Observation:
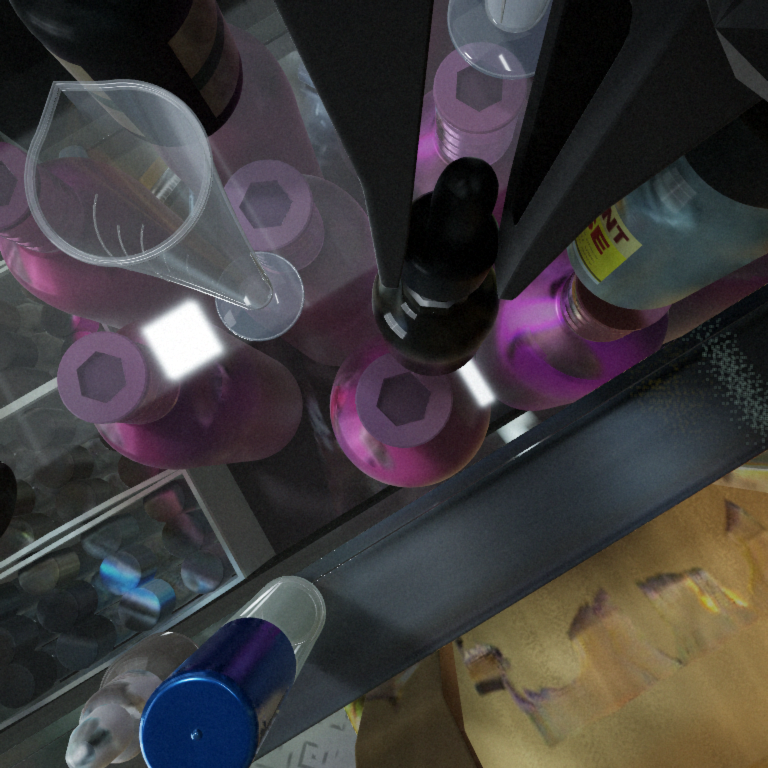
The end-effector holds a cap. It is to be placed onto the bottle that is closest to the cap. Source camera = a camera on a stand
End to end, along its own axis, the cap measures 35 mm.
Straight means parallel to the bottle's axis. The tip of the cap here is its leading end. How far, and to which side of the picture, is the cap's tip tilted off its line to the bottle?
8° to the left

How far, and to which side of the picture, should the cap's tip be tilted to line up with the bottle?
8° to the right

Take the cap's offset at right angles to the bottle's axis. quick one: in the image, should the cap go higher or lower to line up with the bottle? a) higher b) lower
b

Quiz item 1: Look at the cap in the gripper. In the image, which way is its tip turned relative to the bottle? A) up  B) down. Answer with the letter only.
B

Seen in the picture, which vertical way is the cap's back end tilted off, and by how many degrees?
Up, 10°

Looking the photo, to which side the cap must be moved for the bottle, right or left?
Left

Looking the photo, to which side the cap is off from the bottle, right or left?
Right
